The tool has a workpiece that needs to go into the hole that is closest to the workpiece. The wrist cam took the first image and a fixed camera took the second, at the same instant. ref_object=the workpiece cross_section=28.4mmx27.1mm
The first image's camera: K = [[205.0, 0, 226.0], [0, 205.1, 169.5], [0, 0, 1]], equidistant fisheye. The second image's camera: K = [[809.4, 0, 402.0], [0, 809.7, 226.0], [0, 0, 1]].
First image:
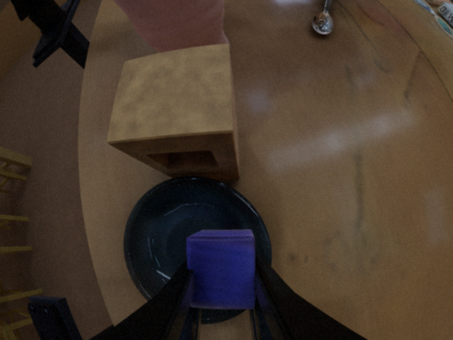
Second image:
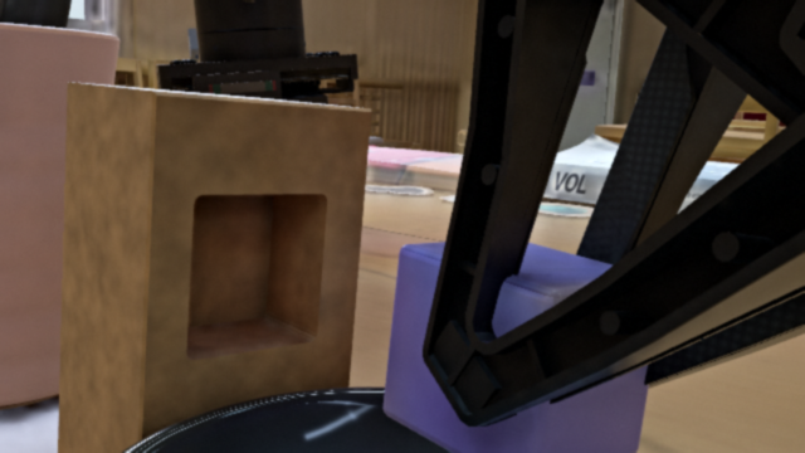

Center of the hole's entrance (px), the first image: (186, 161)
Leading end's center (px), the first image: (223, 232)
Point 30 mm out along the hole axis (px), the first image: (186, 226)
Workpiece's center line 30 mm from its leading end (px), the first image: (224, 293)
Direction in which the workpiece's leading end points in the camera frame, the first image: [-0.02, -0.98, 0.19]
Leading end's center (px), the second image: (447, 321)
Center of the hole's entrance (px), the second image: (260, 273)
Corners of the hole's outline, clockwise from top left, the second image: (194, 194), (327, 193), (316, 341), (186, 361)
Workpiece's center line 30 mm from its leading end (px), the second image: (594, 379)
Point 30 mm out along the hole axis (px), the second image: (361, 313)
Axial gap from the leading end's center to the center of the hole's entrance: 33 mm
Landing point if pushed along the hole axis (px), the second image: (331, 278)
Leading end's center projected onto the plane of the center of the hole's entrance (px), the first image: (221, 160)
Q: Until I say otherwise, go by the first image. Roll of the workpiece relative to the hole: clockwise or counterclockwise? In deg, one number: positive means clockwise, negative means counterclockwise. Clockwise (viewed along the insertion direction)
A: 0
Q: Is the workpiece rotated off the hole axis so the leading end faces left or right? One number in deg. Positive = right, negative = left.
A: 0
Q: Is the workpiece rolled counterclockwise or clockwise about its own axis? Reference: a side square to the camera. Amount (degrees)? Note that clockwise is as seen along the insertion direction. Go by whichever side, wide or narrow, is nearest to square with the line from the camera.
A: Counterclockwise, 6 deg
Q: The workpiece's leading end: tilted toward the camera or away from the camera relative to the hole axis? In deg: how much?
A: Toward, 1 deg
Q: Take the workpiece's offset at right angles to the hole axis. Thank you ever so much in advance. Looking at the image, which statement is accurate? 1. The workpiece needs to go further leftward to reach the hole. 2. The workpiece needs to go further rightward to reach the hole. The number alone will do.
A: 1
